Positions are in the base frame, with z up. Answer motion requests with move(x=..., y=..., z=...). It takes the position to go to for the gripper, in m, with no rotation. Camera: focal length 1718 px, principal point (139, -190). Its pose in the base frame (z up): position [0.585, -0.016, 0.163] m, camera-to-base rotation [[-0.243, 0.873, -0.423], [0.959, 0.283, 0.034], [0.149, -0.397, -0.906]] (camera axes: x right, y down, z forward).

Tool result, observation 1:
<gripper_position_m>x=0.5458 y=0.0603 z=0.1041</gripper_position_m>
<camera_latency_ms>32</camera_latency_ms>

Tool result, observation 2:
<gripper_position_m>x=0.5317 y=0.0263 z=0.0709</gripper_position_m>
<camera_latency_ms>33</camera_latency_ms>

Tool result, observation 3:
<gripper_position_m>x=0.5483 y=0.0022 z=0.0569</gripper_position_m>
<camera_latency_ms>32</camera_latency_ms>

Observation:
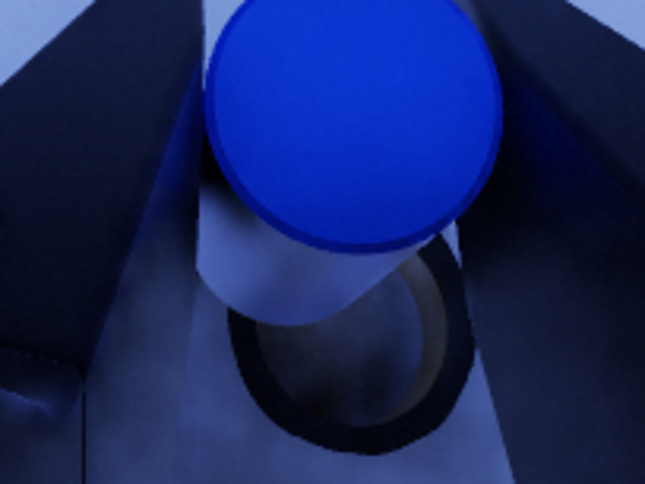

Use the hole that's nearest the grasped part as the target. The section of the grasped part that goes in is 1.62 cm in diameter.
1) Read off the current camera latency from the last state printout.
32 ms

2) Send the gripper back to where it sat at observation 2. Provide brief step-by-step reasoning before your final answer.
Now at x=0.5483 y=0.0022 z=0.0569
Move by x=-0.0166 y=0.0241 z=0.0140
x: 0.5483 - 0.0166 = 0.5317
y: 0.0022 + 0.0241 = 0.0263
z: 0.0569 + 0.0140 = 0.0709
So: move(x=0.5317, y=0.0263, z=0.0709)

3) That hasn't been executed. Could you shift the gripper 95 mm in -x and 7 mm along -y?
move(x=0.4533, y=-0.0048, z=0.0569)
